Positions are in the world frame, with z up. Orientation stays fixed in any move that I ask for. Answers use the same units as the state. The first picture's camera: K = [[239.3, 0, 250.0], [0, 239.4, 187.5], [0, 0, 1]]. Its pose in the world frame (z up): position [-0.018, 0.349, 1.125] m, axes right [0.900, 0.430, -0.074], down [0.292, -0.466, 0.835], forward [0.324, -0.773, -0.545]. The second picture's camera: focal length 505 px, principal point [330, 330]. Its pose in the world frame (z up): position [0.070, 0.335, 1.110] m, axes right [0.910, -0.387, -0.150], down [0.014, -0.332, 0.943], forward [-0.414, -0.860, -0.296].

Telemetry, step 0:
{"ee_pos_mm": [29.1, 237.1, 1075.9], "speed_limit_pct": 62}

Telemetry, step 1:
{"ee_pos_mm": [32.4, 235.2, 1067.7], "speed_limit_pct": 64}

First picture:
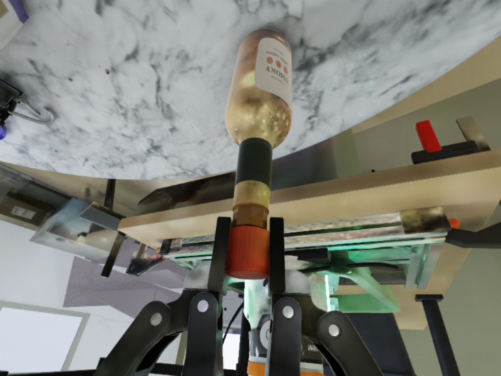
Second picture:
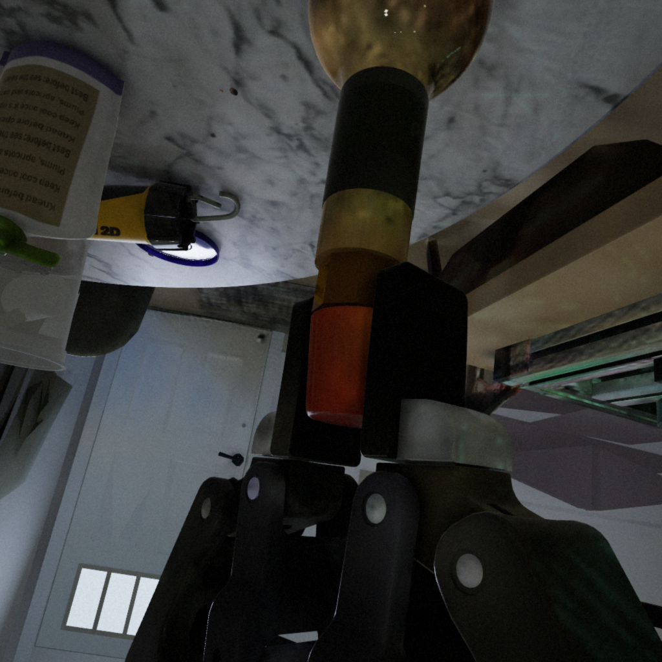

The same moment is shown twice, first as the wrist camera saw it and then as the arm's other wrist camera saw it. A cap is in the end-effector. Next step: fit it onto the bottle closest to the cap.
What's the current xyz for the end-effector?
[32.4, 235.2, 1067.7]

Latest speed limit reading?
64%

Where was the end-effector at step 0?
[29.1, 237.1, 1075.9]

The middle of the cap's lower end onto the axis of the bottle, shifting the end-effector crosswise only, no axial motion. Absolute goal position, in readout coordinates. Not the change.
[30.8, 236.8, 1067.7]
